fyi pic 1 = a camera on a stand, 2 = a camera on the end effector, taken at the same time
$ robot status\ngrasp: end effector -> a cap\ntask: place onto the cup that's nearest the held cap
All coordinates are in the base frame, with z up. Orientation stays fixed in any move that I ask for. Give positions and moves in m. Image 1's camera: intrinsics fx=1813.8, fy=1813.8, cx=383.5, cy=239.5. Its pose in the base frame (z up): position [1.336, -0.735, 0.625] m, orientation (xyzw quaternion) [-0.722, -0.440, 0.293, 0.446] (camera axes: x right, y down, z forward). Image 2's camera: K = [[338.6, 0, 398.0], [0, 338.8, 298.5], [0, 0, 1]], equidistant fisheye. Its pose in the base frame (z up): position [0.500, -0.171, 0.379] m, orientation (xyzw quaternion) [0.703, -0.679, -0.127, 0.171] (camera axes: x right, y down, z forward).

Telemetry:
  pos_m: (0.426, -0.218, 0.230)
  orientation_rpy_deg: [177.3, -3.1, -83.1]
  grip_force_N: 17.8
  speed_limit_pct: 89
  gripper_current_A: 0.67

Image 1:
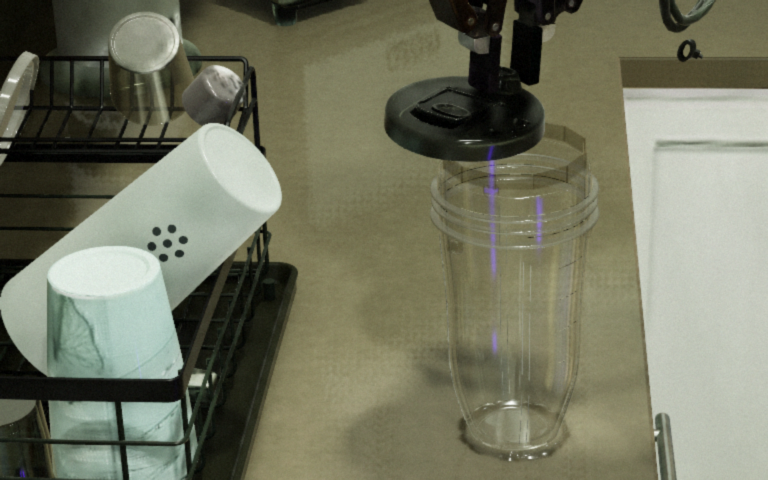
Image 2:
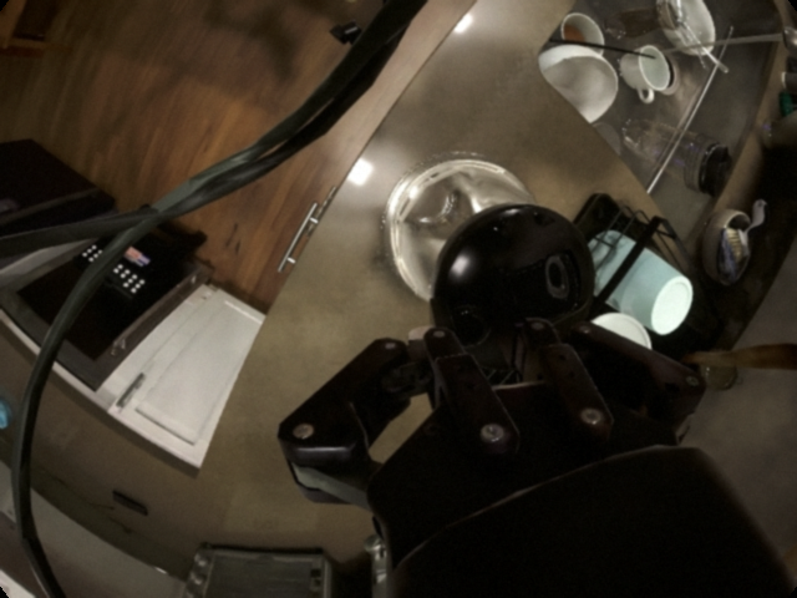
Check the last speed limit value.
89%
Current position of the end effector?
(0.426, -0.218, 0.230)
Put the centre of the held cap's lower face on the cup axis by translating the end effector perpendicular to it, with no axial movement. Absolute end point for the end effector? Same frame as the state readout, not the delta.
(0.447, -0.195, 0.230)
